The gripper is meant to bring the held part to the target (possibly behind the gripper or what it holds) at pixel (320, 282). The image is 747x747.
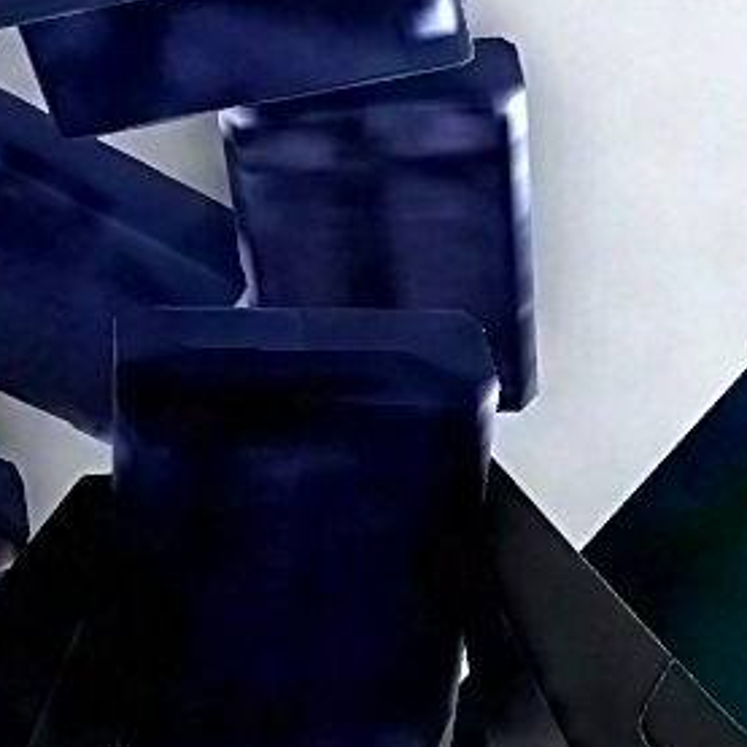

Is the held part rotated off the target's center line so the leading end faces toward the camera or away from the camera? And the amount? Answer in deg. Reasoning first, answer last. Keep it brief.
Leading end at (282, 496)
10 mm back along its center line: (288, 572)
If it were straight, that would be at (278, 579)
The difference has a component of 6.6 px toward the camera
At about 7.41 px/mm, that's 6.6 / 7.41 = 0.9 mm
Its tail end leans asin(0.9 / 10) = 5° that way, so its leading end points away from the camera
Final answer: Away, 5°
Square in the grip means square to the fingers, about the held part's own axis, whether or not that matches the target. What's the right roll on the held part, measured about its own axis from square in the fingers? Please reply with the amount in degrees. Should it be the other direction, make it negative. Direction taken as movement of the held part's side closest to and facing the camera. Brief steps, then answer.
Across its leading end, its midline runs from (112, 496) to (450, 497)
Square in the fingers, that would run from (113, 510) to (450, 483)
So it's rolled about 6° right
Final answer: 6
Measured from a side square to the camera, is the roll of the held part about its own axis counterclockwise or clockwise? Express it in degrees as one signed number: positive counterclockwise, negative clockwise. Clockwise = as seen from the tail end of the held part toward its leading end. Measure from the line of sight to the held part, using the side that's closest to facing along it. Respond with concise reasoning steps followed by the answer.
Across its leading end, its midline runs from (112, 496) to (450, 497)
Square to the camera, that would run from (113, 511) to (450, 482)
So it's rolled about 7° clockwise
Final answer: -7
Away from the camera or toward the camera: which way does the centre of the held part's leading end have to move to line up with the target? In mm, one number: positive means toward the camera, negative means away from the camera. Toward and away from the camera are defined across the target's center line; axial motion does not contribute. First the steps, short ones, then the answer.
Leading end at (282, 496), target at (320, 282)
Gap along the axis ≈ 30.2 mm
Pushed straight on, it lands at (291, 294)
Its miss has a component of 13.2 px away from the camera
Scale that way ≈ 6.77 px/mm
Offset = 13.2 / 6.77 = 1.9 mm
Final answer: 1.9
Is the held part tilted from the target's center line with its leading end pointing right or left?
Left
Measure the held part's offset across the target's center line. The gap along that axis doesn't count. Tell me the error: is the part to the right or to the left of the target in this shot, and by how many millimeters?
To the left, 3.3 millimeters
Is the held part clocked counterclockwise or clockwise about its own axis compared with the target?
Clockwise
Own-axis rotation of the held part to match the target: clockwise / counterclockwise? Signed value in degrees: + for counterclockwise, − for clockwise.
9
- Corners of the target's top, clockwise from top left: (229, 121), (369, 111), (401, 426), (277, 433)
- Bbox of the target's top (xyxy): [229, 111, 401, 433]
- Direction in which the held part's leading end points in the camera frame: [-0.05, -0.41, 0.91]
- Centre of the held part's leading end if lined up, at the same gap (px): (316, 484)
